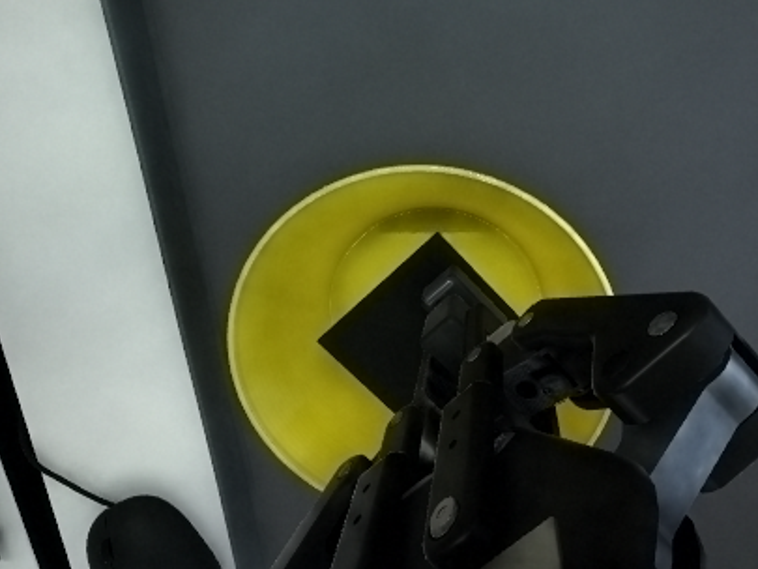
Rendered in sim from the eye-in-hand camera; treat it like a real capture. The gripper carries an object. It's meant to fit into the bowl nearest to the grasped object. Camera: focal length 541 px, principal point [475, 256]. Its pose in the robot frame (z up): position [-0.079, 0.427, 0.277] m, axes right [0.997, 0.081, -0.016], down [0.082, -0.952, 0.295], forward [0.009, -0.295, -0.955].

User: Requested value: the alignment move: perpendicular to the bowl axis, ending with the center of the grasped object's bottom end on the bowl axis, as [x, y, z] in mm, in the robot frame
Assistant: [-0.9, -17.6, 0.0]
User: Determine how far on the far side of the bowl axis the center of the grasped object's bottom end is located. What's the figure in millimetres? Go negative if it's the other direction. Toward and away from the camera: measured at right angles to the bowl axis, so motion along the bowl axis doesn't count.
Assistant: -18
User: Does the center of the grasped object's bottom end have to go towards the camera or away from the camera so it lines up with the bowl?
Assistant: Away
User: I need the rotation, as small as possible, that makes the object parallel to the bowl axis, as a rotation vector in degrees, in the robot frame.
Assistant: [1, 0, 0]
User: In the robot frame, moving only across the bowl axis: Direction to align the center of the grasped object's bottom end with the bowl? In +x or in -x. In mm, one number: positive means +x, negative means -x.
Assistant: -1
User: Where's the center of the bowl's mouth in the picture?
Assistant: [424, 363]
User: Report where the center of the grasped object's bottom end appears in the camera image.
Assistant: [426, 337]
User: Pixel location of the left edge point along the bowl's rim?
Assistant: [233, 322]
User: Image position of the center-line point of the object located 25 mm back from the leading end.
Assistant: [419, 365]
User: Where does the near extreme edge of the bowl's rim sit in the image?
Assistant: [466, 176]
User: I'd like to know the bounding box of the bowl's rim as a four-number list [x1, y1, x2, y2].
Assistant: [232, 172, 617, 517]
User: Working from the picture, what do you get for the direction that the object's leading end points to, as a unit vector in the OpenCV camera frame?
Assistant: [0.02, -0.28, 0.96]
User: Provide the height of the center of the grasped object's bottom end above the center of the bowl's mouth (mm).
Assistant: 9
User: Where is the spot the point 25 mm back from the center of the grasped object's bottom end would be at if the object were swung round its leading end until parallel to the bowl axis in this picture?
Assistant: [419, 365]
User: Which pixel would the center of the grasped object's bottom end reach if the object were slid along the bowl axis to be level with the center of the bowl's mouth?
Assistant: [428, 328]
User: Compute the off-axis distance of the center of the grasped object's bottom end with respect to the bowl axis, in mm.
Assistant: 18
